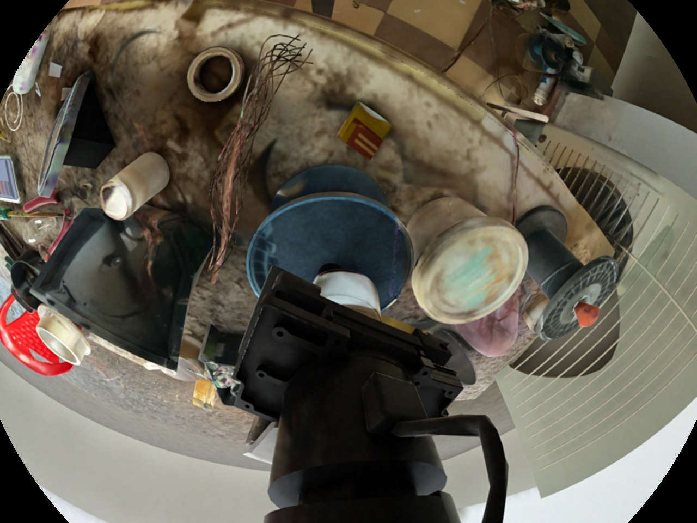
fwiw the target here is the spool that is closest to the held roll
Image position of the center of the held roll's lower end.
(344, 294)

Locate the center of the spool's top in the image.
(331, 273)

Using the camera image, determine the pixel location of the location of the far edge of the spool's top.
(337, 323)

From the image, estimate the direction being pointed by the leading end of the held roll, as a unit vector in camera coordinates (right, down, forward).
[0.13, -0.59, 0.80]

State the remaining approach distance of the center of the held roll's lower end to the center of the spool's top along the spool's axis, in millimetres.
12 mm

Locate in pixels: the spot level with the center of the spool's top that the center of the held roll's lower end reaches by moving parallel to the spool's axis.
(342, 284)

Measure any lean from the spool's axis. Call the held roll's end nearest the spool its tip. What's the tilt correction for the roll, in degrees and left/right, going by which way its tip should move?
13° left

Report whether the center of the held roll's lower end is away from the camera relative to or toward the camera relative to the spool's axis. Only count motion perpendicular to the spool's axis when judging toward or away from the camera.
away

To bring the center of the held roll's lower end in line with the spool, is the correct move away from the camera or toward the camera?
toward

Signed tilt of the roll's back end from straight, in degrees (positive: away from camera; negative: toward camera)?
-3°

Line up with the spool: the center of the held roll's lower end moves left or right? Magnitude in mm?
8 mm left

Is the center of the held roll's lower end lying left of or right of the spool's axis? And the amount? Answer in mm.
8 mm right

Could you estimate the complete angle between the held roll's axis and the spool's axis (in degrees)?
13
